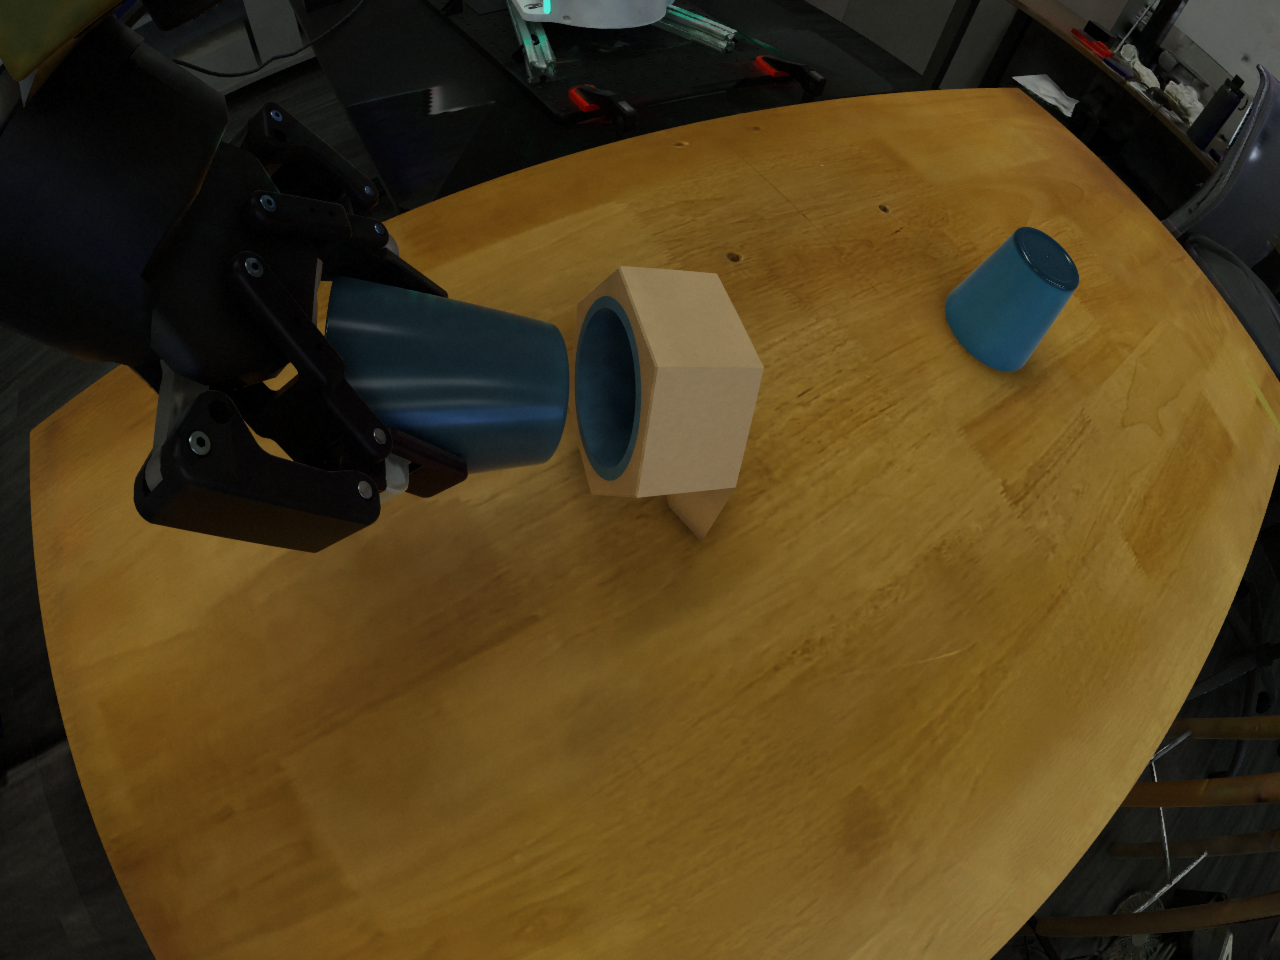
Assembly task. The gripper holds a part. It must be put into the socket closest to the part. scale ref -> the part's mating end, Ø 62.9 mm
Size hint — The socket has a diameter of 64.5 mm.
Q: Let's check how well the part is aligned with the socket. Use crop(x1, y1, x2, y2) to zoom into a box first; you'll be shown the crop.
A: crop(270, 230, 680, 640)
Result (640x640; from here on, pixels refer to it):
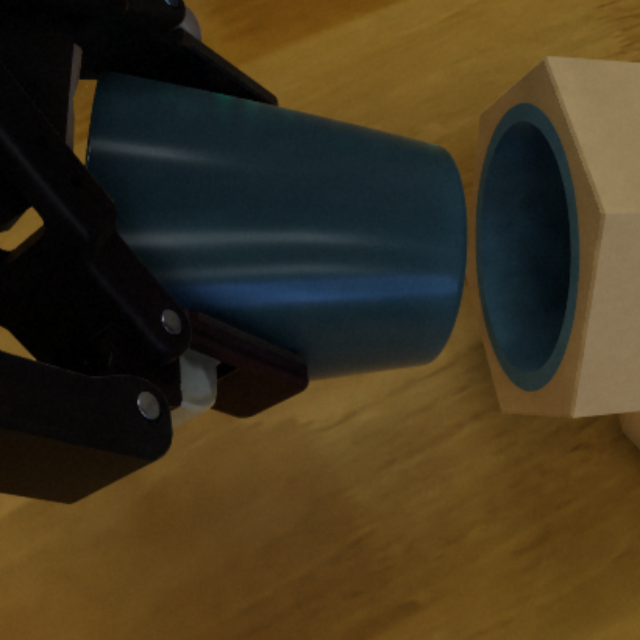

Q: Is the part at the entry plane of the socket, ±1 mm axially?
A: No

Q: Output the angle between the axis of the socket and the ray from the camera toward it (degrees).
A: 69 degrees

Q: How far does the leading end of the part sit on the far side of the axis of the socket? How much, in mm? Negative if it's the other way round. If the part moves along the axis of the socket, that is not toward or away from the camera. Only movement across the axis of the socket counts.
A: +0.8

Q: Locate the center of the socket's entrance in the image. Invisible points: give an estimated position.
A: (519, 247)

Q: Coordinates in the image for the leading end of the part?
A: (431, 255)

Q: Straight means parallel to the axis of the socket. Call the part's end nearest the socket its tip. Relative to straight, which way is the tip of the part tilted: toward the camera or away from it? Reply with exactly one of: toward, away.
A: away

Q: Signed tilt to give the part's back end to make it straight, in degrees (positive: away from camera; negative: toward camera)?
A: +3°

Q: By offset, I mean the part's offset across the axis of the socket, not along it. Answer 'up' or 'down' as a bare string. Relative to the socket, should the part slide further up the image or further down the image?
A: up

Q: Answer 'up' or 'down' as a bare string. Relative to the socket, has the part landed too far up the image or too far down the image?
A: down

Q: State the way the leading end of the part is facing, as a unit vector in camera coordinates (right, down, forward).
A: [0.89, 0.00, 0.46]

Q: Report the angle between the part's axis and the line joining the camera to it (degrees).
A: 72 degrees

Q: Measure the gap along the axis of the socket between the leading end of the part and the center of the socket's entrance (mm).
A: 23.2 mm

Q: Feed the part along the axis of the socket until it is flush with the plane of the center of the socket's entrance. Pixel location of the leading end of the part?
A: (518, 252)

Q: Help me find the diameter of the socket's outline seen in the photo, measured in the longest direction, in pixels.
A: 252 px

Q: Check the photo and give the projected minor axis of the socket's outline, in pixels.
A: 90 px

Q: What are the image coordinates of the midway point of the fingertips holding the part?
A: (284, 258)

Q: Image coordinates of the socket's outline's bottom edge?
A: (523, 372)

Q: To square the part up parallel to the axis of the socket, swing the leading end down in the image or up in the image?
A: Up
